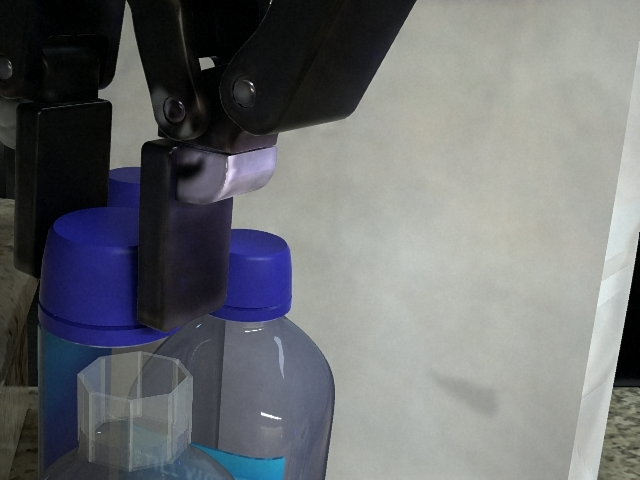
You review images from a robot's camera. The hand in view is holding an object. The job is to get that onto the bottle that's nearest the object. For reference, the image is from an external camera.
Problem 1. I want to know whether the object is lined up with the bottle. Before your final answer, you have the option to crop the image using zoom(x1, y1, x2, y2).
zoom(0, 170, 310, 480)
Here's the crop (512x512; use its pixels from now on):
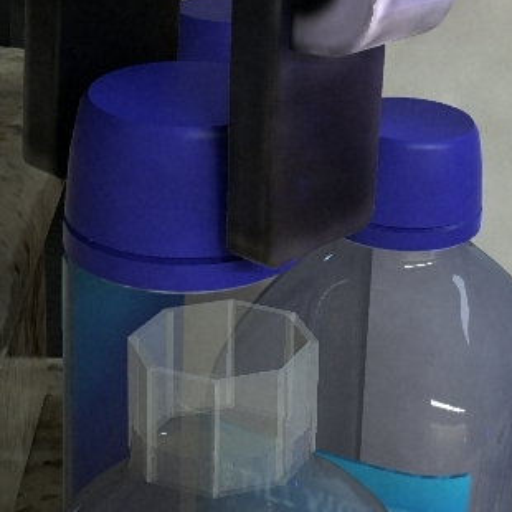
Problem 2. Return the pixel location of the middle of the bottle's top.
(224, 339)
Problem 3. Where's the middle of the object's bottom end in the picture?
(187, 245)
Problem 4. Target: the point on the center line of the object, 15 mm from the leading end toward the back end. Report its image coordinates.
(188, 139)
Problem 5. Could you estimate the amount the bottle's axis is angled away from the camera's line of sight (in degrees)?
63
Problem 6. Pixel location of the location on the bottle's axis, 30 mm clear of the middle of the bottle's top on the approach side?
(227, 137)
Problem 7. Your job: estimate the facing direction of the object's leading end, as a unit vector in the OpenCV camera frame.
[-0.08, 0.94, 0.34]
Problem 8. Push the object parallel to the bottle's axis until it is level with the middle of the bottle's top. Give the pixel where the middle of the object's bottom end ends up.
(186, 359)
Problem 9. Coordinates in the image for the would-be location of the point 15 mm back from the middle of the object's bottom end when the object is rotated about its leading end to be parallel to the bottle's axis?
(188, 138)
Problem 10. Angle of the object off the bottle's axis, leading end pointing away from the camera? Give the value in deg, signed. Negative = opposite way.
1
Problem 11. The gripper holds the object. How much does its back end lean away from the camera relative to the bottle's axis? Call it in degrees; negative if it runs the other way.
-1
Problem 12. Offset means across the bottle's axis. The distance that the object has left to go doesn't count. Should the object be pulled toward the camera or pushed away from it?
pushed
